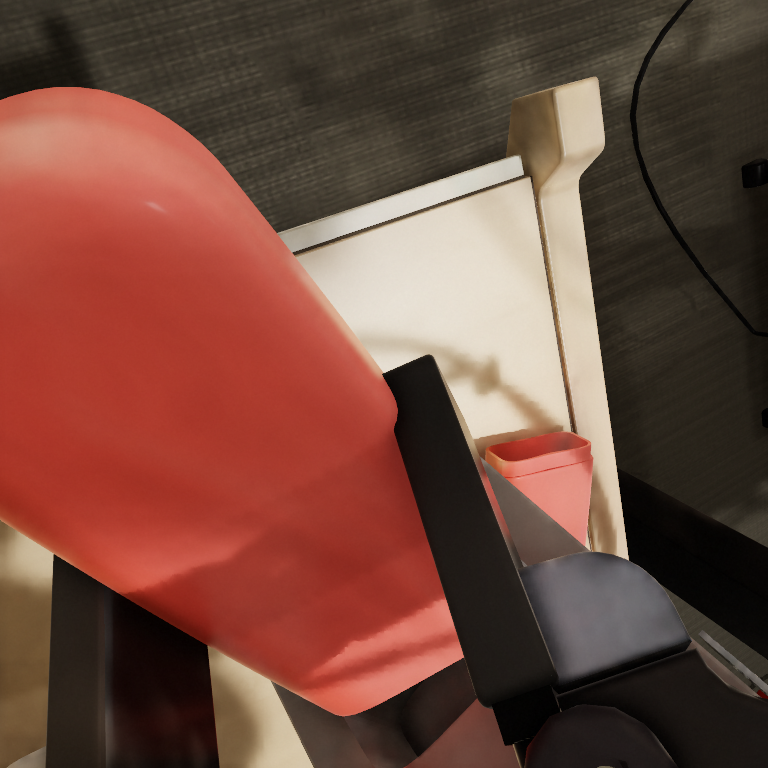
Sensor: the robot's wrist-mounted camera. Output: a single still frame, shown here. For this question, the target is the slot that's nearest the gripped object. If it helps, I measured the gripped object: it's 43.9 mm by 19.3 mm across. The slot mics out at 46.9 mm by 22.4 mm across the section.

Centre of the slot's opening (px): [442, 649]
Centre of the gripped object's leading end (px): [417, 626]
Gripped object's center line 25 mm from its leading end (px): [365, 578]
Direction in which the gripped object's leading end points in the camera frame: [0.38, 0.60, 0.70]
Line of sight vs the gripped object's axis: 27°
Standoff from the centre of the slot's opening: 5.2 mm
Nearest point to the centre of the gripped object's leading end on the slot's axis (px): [431, 642]
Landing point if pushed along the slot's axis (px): [427, 633]
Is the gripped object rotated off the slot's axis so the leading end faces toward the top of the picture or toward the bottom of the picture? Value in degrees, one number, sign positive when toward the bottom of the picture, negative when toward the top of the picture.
2
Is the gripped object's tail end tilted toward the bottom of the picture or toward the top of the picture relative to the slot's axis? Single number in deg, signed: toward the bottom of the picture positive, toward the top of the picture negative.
-2
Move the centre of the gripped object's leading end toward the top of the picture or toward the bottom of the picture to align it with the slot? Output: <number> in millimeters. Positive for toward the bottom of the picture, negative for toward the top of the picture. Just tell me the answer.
3.3
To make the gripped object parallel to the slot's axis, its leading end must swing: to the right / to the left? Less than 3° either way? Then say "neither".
Right
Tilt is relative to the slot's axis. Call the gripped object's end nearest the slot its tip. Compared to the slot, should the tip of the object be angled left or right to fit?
Right.
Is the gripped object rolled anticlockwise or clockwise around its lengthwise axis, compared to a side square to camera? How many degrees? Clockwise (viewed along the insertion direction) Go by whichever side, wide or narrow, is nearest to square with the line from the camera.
23° clockwise
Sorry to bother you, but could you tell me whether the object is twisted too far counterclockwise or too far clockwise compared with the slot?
Clockwise
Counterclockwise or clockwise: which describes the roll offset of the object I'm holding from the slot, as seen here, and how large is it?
Clockwise, 14°.
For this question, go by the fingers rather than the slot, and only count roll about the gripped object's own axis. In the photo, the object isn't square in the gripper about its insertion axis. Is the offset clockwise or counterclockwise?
Counterclockwise
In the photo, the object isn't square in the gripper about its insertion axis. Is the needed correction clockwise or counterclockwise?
Clockwise
